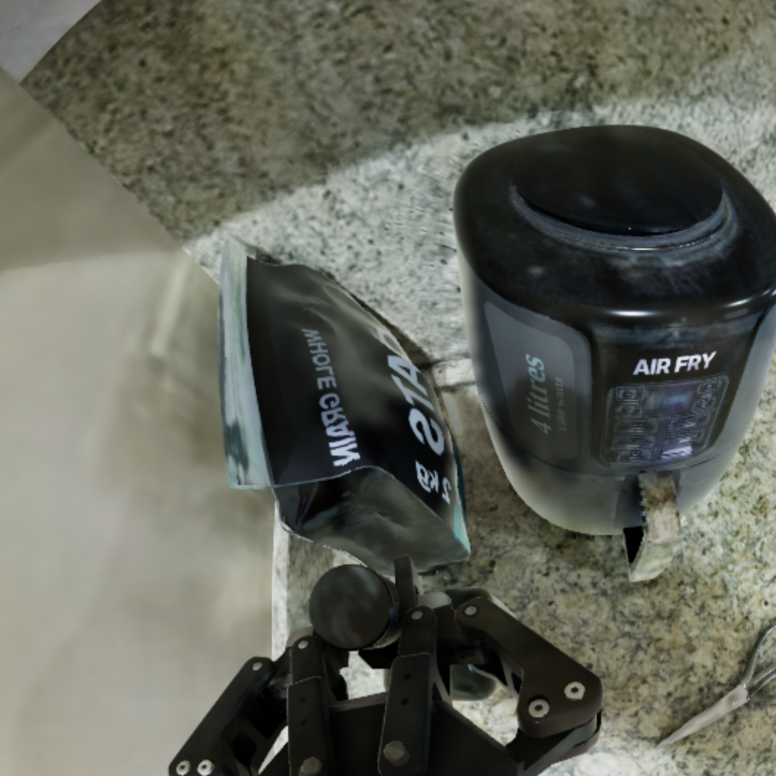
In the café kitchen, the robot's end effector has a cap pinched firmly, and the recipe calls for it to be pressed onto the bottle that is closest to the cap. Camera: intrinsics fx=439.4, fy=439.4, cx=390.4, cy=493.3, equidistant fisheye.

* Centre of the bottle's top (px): (381, 643)
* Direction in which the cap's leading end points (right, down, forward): [0.19, 0.31, 0.93]
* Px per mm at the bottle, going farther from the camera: 2.1
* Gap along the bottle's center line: 15.8 mm
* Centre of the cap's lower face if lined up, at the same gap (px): (367, 642)
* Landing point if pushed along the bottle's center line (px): (386, 615)

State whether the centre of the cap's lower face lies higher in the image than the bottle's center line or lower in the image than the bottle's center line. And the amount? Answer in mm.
Higher, 13.2 mm

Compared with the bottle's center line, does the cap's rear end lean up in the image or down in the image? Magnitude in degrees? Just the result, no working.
Down, 1°

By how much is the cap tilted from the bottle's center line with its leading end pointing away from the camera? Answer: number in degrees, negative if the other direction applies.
10

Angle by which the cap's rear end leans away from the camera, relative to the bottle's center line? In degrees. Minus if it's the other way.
-10
